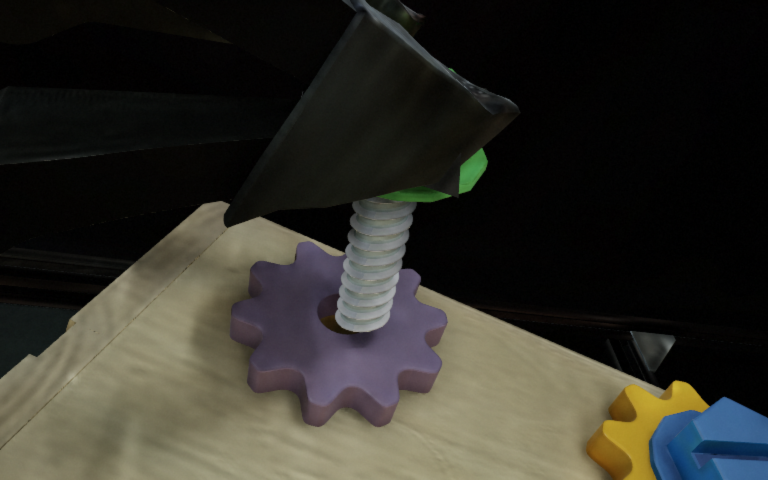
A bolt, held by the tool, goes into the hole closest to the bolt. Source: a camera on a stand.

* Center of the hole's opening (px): [344, 313]
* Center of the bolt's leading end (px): [358, 320]
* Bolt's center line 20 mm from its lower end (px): [370, 256]
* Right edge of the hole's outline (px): [370, 320]
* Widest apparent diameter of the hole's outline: 54 px
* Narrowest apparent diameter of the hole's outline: 39 px
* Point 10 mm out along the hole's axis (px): [351, 284]
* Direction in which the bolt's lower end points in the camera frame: [-0.16, 0.77, 0.62]
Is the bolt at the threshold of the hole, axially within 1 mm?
No
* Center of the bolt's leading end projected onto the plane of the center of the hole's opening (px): [354, 333]
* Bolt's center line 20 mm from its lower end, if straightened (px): [376, 258]
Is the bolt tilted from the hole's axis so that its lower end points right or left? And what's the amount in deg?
3° right
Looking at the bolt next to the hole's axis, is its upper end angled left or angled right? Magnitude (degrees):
3° left
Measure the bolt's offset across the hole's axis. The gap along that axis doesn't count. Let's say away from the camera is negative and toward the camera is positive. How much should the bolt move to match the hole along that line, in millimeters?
-5.4 mm
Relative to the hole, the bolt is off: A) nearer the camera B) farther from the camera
A
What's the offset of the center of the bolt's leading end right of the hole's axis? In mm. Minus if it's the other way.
3.7
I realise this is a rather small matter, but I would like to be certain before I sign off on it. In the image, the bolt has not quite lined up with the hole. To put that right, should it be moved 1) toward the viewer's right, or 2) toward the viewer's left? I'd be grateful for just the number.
2
